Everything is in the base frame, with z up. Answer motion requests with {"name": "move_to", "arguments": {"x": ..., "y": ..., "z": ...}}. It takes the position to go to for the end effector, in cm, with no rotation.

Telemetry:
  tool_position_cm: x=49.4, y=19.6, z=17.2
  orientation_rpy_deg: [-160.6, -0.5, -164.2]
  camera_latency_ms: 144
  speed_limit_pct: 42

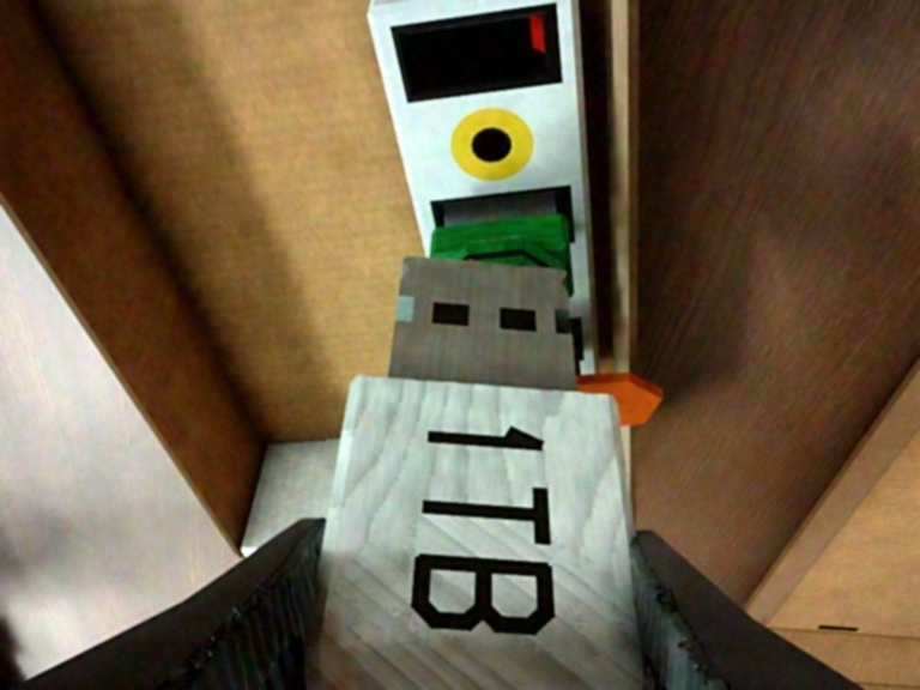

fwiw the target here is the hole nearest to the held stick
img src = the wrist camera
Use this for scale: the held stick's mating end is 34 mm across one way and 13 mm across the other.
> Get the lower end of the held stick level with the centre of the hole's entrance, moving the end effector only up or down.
{"name": "move_to", "arguments": {"x": 49.4, "y": 19.6, "z": 9.9}}
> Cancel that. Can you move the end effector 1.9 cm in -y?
{"name": "move_to", "arguments": {"x": 49.4, "y": 17.7, "z": 17.2}}
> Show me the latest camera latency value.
144 ms
